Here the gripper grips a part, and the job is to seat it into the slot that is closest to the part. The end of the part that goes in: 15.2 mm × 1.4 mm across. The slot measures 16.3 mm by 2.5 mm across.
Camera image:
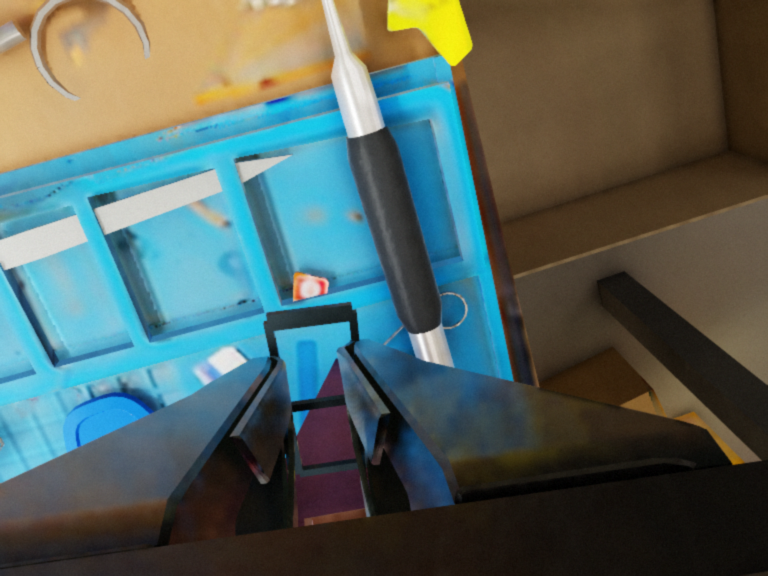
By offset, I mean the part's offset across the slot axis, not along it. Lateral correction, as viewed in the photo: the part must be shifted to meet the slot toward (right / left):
Right
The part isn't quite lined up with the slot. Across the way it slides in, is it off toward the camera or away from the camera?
away
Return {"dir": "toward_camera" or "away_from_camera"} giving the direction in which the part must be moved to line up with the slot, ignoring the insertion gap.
{"dir": "toward_camera"}
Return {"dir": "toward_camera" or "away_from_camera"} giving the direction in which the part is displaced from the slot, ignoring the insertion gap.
{"dir": "away_from_camera"}
